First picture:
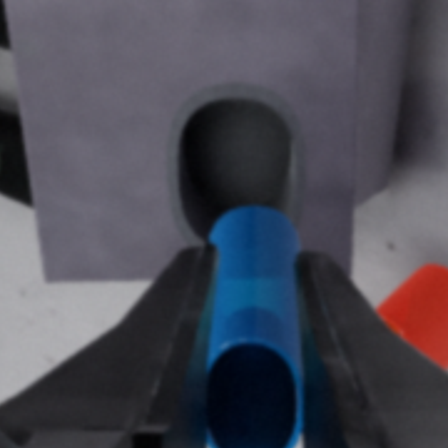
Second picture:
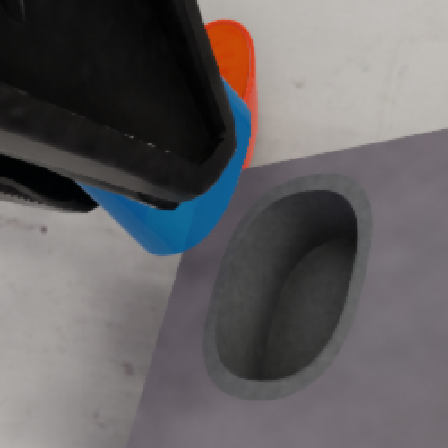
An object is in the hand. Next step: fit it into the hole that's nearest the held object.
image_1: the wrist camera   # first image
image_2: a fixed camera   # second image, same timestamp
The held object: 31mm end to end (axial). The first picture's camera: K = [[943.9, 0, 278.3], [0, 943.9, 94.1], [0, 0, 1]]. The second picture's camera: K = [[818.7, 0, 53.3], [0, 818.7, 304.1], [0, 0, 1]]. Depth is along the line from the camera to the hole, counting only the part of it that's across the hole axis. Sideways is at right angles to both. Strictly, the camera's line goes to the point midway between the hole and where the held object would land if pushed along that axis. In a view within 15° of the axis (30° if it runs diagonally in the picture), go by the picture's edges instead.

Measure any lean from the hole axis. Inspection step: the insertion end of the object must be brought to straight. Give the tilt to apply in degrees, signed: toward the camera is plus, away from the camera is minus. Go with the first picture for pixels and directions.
-2°
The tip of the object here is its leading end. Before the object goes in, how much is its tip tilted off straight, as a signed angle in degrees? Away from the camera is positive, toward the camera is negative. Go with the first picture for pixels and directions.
-2°
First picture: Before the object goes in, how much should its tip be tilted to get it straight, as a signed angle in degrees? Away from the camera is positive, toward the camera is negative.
+2°
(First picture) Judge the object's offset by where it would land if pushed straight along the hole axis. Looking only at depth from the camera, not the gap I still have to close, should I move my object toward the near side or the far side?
Toward the near side.
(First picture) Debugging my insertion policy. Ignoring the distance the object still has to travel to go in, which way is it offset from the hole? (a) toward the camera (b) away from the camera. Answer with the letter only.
b
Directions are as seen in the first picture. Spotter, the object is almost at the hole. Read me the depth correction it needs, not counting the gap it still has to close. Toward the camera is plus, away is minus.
+5.6 mm
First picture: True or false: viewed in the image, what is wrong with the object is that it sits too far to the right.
True
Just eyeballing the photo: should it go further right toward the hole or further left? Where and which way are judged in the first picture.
It should go further left.
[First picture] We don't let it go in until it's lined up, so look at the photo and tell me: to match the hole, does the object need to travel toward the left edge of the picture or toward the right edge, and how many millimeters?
Toward the left edge, 3.4 mm
